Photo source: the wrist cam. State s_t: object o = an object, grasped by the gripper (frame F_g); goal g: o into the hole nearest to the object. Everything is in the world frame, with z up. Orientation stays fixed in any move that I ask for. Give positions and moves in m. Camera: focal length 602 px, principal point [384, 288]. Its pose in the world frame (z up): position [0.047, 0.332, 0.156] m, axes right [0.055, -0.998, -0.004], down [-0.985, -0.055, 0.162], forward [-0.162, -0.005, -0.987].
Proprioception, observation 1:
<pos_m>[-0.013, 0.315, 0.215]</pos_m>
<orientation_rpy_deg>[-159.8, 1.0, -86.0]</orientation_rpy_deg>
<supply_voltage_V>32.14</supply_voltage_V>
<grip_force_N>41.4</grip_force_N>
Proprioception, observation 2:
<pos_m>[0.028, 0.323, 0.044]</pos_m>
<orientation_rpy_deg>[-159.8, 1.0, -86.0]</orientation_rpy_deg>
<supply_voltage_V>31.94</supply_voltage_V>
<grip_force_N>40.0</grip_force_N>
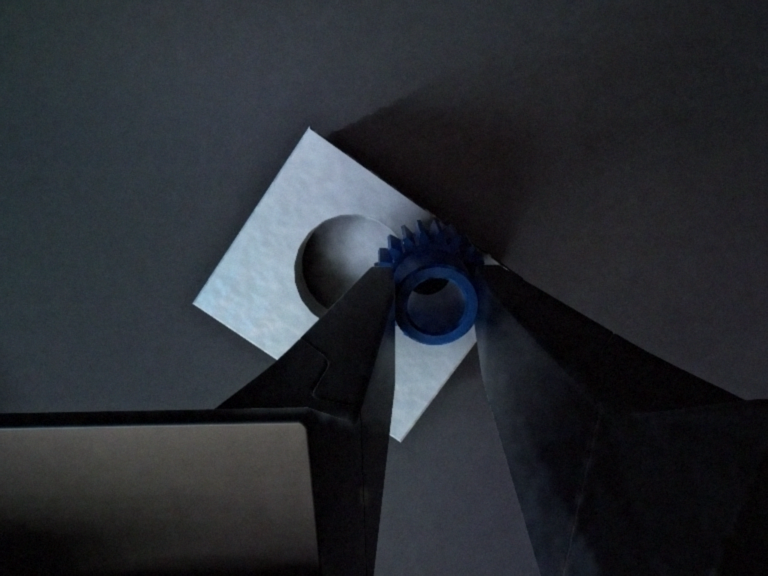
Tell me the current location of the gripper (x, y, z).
[0.028, 0.323, 0.044]
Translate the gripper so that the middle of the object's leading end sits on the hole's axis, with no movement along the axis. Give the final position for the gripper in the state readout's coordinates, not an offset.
[0.026, 0.339, 0.044]
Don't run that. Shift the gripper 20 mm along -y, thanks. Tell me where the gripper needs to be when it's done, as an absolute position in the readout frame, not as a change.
[0.028, 0.303, 0.044]
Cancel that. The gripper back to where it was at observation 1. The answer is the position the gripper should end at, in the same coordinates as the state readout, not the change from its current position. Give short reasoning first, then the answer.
Now at [0.028, 0.323, 0.044]
Move by [-0.041, -0.008, 0.171]
x: 0.028 - 0.041 = -0.013
y: 0.323 - 0.008 = 0.315
z: 0.044 + 0.171 = 0.215
Answer: [-0.013, 0.315, 0.215]
